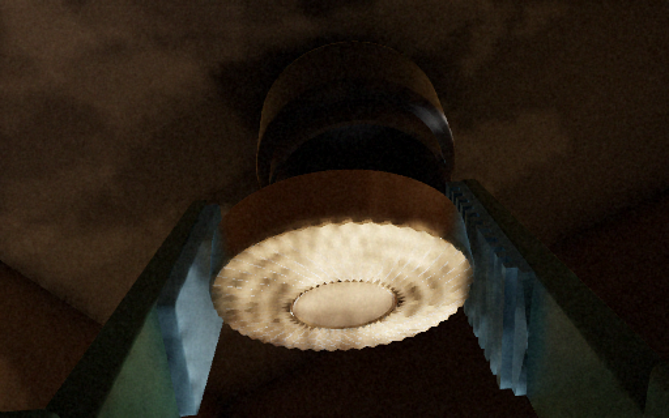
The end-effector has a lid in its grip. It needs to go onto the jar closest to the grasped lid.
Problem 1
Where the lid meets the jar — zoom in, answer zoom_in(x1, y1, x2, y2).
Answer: zoom_in(150, 8, 560, 418)
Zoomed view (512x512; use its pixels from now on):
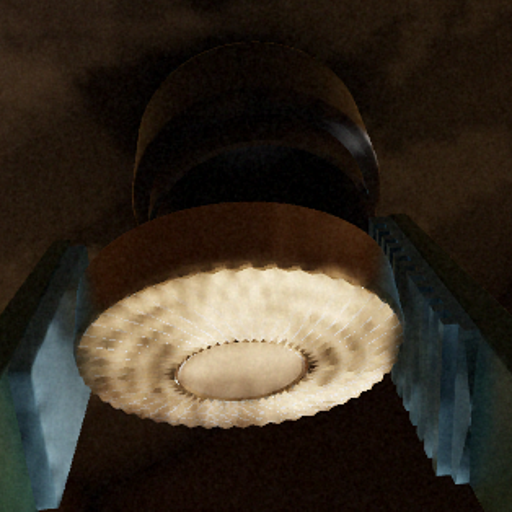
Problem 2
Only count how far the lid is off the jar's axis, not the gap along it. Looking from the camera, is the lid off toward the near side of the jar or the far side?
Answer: Near side
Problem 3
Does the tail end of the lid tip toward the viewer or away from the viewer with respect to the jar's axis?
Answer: Away
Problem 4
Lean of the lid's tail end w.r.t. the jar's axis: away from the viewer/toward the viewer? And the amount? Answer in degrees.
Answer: 14.5° away
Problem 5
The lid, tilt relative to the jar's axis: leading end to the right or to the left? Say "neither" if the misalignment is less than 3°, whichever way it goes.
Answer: neither
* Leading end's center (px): (235, 302)
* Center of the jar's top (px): (261, 239)
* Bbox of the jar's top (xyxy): [147, 140, 376, 320]
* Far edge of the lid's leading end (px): (245, 373)
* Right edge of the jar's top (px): (376, 228)
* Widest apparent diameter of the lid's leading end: 315 px
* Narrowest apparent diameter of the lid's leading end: 172 px
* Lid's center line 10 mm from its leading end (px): (240, 352)
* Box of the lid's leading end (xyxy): [77, 200, 392, 373]
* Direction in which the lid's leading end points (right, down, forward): [-0.06, -0.80, 0.60]
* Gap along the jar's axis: 22.4 mm
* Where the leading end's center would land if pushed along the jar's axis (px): (230, 226)
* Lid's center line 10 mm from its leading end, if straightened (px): (238, 343)
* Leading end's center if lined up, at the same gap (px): (271, 316)
